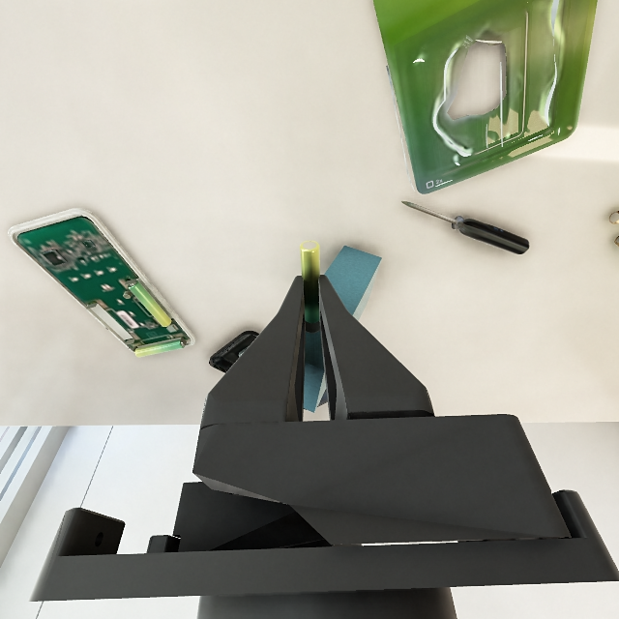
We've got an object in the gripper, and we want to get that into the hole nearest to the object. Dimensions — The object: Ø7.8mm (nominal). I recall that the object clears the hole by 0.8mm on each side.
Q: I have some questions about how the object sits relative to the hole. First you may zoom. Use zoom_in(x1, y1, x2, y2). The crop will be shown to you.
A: zoom_in(270, 260, 370, 360)
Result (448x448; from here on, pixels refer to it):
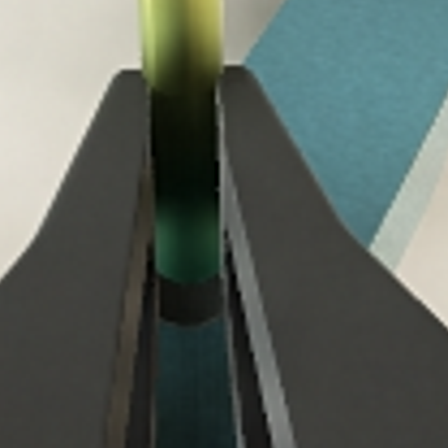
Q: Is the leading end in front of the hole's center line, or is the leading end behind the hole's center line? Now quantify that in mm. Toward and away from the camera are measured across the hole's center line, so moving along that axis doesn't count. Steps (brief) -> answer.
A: Leading end at (189, 265), hole at (183, 291)
Gap along the axis ≈ 1.7 mm
Pushed straight in, it lands at (187, 275)
Its miss has a component of 15.7 px away from the viewer
Scale that way ≈ 6.86 px/mm
Offset = 15.7 / 6.86 = 2.3 mm
Final answer: Behind, 2.3 mm
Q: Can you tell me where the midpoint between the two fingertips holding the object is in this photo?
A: (183, 113)
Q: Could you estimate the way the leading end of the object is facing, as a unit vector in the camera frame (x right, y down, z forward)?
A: [0.03, 0.72, 0.70]
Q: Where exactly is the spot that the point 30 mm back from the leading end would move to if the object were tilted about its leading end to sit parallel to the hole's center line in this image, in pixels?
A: (225, 42)
